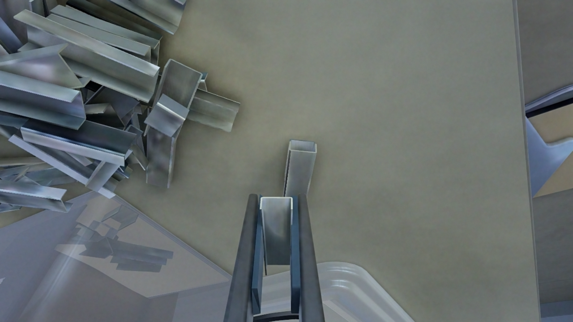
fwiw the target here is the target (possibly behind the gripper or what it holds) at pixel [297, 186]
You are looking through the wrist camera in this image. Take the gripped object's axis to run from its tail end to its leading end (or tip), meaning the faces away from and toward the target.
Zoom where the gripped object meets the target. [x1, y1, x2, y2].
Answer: [170, 80, 380, 290]
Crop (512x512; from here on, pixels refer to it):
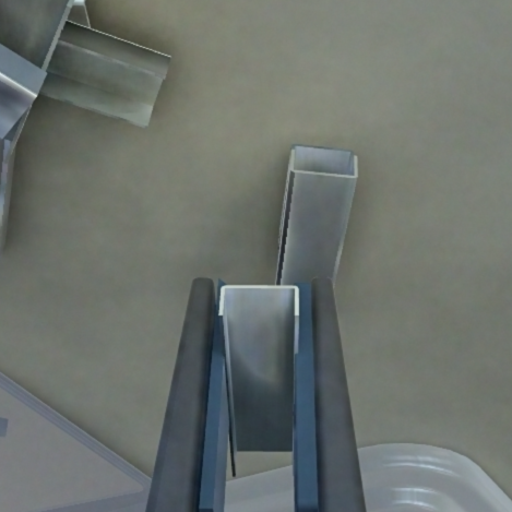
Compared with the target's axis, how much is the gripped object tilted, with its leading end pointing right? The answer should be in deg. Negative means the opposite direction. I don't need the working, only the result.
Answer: -3
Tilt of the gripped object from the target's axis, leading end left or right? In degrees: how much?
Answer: 3° left
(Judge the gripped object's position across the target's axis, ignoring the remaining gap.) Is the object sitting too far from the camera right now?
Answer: Yes
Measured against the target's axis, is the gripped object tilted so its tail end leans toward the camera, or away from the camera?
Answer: toward
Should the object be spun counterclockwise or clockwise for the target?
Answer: Clockwise
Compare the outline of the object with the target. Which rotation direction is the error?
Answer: Counterclockwise
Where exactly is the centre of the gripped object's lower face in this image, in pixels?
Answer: (262, 376)
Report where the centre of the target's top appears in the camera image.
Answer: (309, 258)
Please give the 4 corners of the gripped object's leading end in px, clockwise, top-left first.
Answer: (221, 285), (298, 285), (295, 448), (233, 448)
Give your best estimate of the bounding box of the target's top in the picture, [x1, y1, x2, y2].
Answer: [270, 170, 358, 329]
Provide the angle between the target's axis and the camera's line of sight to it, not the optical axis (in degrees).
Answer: 50
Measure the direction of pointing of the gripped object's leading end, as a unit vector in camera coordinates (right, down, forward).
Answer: [0.00, -0.67, 0.74]
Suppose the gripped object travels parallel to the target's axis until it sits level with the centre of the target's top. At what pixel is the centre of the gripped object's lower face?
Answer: (272, 261)
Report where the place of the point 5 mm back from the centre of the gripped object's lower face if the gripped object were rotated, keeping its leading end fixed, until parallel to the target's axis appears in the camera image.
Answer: (260, 400)
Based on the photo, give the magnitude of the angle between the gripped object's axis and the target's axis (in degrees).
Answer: 5
